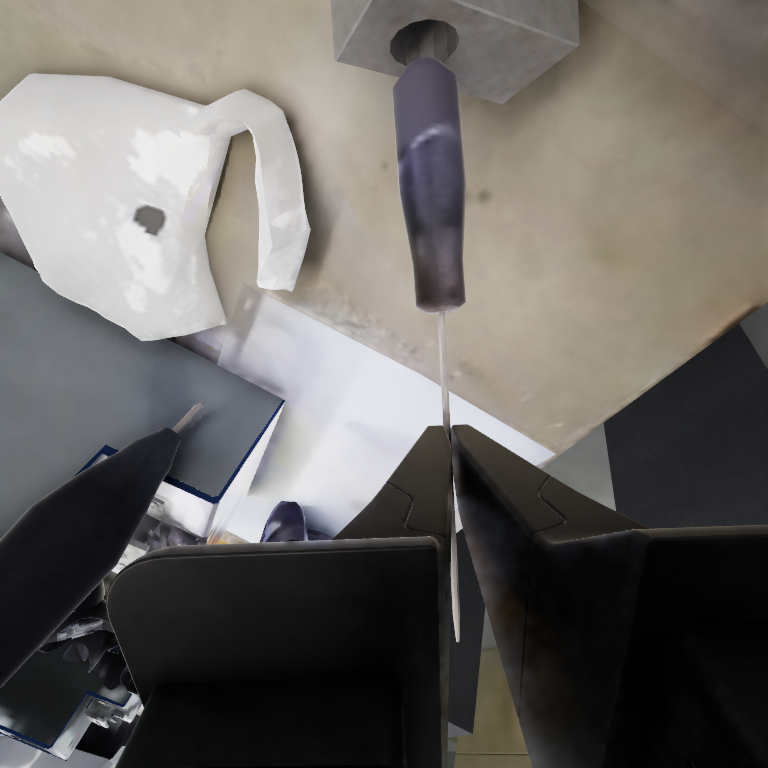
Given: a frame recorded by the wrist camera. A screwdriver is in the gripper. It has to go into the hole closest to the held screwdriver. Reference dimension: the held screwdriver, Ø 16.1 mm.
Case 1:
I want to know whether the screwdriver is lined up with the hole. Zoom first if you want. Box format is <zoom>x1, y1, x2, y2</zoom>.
<zoom>170, 0, 550, 380</zoom>
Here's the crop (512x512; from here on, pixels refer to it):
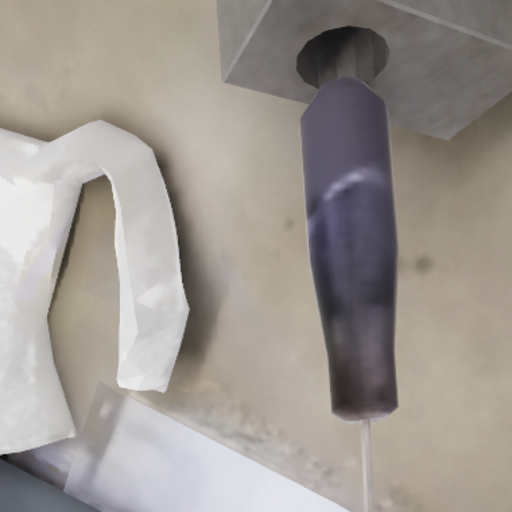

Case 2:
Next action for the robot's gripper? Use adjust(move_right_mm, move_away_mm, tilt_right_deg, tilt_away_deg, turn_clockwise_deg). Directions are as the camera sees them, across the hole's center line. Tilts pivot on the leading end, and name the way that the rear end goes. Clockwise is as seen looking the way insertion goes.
adjust(0.4, 0.3, -1, 4, 0)

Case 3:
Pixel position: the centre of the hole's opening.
(342, 61)

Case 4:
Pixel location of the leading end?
(342, 96)

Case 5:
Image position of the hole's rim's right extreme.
(390, 53)

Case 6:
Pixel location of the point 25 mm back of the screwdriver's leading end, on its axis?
(351, 236)

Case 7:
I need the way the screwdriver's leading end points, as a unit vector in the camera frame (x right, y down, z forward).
[-0.07, -1.00, 0.01]

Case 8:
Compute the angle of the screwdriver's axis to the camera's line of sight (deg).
56°

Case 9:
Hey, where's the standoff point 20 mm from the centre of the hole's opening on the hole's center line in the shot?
(348, 176)

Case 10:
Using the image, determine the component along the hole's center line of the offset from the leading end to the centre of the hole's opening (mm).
6 mm

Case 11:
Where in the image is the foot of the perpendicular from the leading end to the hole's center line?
(344, 97)

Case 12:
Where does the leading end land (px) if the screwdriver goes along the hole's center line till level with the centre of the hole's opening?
(340, 60)

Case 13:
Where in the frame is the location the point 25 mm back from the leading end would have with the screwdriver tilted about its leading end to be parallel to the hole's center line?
(349, 240)
